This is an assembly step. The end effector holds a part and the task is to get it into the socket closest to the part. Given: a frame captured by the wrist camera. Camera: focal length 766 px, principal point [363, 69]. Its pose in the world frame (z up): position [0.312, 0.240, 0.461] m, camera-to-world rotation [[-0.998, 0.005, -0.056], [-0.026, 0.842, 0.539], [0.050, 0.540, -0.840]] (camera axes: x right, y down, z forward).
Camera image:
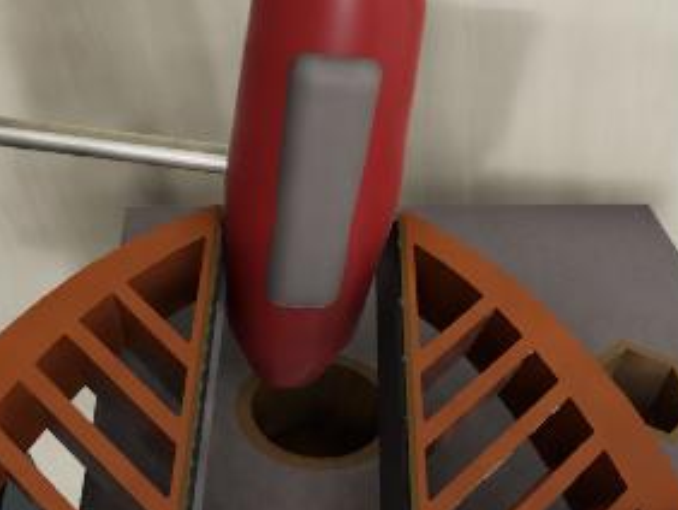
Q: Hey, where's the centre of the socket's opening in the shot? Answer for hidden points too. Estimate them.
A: [319, 407]
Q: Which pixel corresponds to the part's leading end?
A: [285, 368]
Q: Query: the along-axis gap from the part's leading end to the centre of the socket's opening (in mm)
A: 11.9 mm
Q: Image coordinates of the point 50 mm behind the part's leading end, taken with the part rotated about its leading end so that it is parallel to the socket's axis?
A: [313, 134]
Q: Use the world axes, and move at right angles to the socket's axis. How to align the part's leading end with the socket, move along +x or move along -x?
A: -x
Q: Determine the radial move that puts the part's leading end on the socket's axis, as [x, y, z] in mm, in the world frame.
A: [-7.0, 0.7, -0.9]
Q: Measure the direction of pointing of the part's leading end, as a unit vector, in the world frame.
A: [0.12, 0.99, -0.01]
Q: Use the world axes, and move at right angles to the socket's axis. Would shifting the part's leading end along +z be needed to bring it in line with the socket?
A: no
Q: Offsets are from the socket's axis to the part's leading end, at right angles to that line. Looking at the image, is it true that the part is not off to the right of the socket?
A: Yes
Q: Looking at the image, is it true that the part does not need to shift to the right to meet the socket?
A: No
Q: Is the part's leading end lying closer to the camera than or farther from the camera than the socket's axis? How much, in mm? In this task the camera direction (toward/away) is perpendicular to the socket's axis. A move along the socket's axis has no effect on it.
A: closer, 1.7 mm
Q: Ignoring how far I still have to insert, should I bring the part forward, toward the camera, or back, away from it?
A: I should bring it back.
